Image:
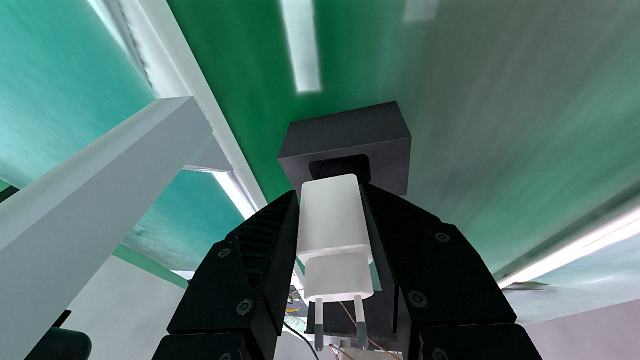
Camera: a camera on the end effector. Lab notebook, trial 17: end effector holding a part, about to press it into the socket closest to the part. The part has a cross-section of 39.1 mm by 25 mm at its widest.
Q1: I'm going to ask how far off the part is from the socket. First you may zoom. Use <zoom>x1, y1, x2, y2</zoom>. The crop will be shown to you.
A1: <zoom>150, 60, 450, 360</zoom>
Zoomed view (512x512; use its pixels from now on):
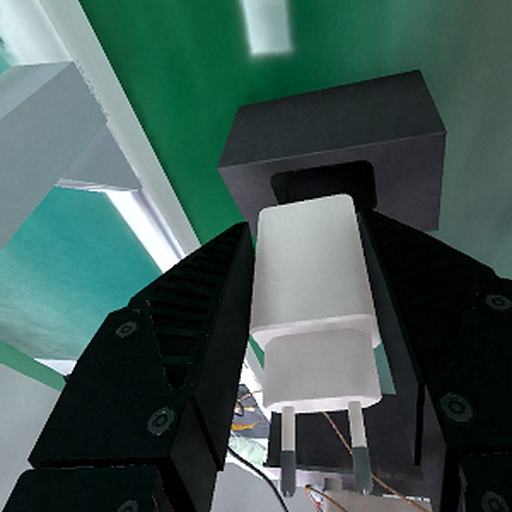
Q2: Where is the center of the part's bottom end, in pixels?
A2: [309, 219]
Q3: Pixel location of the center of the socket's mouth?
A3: [324, 193]
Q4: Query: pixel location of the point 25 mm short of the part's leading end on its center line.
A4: [312, 268]
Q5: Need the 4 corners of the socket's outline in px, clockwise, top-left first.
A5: [266, 174], [372, 158], [378, 210], [285, 220]
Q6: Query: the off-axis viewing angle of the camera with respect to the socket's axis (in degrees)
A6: 44 degrees
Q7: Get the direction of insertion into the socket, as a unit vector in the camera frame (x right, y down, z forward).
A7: [0.08, -0.72, 0.69]
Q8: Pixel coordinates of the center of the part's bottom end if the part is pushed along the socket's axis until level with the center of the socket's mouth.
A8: [310, 197]
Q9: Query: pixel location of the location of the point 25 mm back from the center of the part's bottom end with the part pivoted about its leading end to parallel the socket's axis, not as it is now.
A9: [306, 269]
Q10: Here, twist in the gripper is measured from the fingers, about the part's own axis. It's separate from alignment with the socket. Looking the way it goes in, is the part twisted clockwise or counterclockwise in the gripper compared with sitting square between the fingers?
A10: It's twisted counterclockwise in the gripper.
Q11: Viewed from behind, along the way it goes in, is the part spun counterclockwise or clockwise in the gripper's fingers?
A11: counterclockwise
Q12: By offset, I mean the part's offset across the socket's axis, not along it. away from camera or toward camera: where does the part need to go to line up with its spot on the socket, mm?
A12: toward camera, 3.1 mm
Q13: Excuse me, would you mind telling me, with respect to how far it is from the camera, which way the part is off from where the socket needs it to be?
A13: Too far from the camera
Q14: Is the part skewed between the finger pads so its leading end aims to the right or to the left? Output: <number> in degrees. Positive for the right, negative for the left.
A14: 0
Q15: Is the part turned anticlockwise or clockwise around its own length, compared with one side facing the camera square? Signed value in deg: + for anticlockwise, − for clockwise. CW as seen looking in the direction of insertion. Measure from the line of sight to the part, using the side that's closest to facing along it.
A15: 10
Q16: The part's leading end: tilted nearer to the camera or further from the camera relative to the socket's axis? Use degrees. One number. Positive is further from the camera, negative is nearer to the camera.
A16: 1
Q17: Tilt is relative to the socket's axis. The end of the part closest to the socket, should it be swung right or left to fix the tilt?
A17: It should be swung right.
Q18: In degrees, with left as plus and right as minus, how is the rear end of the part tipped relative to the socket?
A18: -5°
